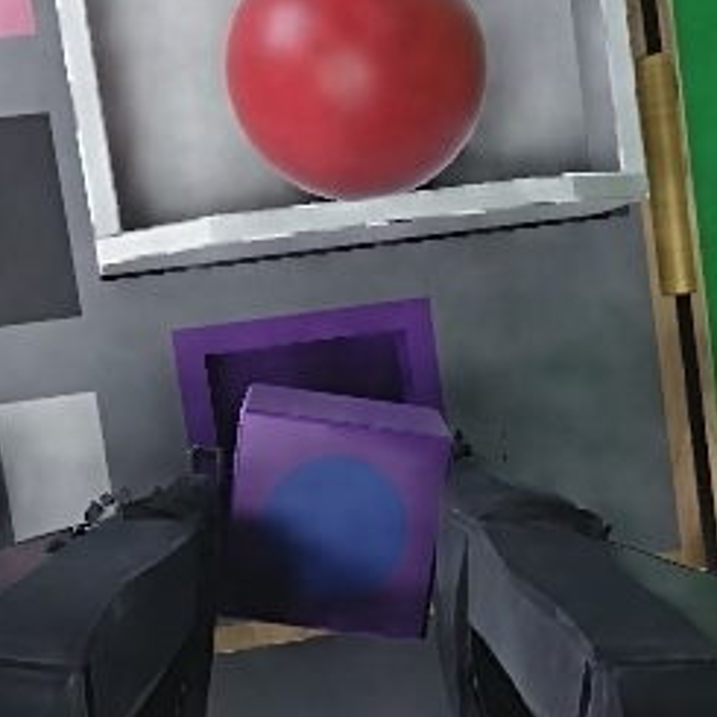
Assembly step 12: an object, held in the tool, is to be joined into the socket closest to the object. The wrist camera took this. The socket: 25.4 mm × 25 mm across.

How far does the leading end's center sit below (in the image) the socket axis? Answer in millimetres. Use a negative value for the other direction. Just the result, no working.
4.7
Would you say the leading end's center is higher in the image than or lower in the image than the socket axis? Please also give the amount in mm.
Lower, 4.7 mm
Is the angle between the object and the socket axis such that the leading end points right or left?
Right
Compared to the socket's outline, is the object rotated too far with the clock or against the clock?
with
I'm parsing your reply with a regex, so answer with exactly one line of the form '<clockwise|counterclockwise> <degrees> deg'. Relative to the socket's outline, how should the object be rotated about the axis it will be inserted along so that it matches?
counterclockwise 15 deg
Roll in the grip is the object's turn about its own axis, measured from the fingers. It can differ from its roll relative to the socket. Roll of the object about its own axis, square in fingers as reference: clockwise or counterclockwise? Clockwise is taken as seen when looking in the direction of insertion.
Clockwise
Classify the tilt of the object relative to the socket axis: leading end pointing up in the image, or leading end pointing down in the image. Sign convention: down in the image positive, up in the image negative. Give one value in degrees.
-6
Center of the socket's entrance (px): x=320, y=443
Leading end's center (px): x=332, y=489
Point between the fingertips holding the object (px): x=336, y=476
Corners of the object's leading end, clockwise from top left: x=250, y=381, x=440, y=408, x=412, y=592, x=225, y=568
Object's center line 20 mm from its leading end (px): x=334, y=524
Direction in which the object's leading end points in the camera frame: [-0.09, -0.21, 0.97]
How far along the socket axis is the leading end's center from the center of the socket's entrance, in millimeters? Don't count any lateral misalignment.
Can't tell exactly from nearly end-on: roughly 5 to 26 mm. A side view would settle it.
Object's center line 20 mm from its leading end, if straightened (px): x=357, y=503
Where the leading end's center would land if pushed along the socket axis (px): x=318, y=481
